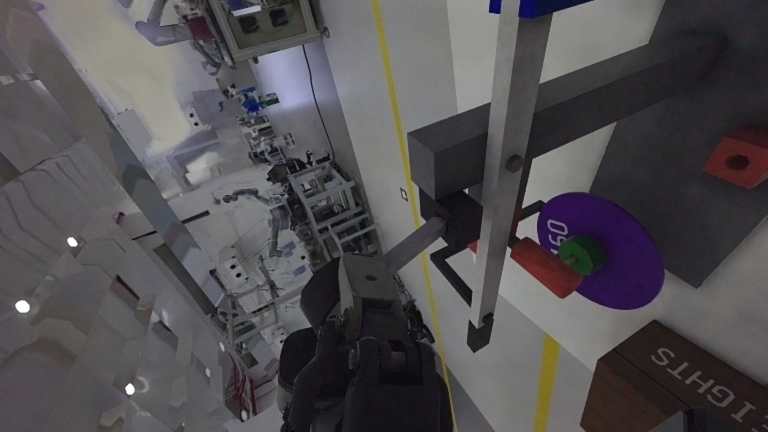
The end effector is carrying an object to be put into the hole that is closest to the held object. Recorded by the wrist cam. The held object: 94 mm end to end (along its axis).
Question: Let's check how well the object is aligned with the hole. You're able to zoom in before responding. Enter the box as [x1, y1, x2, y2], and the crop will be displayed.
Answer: [370, 170, 470, 270]
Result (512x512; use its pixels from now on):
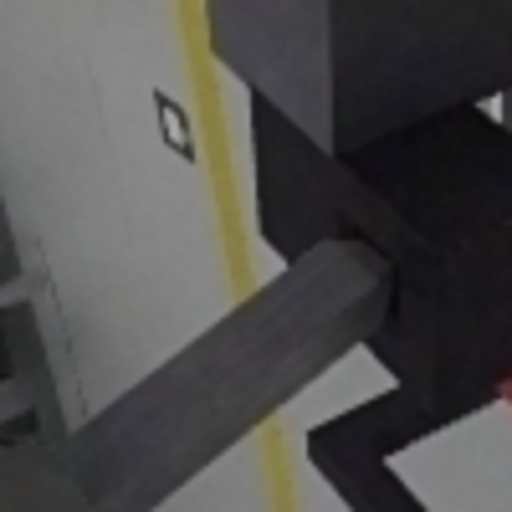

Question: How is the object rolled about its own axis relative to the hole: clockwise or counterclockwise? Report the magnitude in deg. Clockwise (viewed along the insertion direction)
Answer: Unclear from this view: somewhere between 25° clockwise and 7° counterclockwise. A closer look or another angle would help.

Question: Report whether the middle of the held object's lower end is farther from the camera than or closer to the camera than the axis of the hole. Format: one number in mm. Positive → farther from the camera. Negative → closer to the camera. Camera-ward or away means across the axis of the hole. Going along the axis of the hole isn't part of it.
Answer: -9.3

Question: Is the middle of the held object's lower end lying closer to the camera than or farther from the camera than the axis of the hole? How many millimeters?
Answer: 9.3 mm closer

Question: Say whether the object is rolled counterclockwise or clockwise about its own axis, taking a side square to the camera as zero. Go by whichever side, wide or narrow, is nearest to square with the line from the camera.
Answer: counterclockwise

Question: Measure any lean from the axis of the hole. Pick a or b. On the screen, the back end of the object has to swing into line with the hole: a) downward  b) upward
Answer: b

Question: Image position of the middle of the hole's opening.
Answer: (367, 273)

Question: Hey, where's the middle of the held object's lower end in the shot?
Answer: (376, 263)

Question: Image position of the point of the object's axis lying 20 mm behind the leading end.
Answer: (251, 363)

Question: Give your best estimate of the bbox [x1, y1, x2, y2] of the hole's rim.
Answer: [338, 209, 396, 338]

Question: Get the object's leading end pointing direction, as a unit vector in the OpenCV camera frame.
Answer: [0.78, -0.56, 0.29]

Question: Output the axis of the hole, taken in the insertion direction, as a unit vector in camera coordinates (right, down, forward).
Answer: [0.89, -0.39, 0.25]

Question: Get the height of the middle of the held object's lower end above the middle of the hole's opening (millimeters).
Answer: 2.4

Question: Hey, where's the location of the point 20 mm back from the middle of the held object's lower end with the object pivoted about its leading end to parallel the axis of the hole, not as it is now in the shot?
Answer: (230, 332)

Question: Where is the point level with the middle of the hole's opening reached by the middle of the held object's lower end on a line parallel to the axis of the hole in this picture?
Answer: (394, 255)

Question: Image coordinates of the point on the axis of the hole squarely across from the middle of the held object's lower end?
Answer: (350, 281)
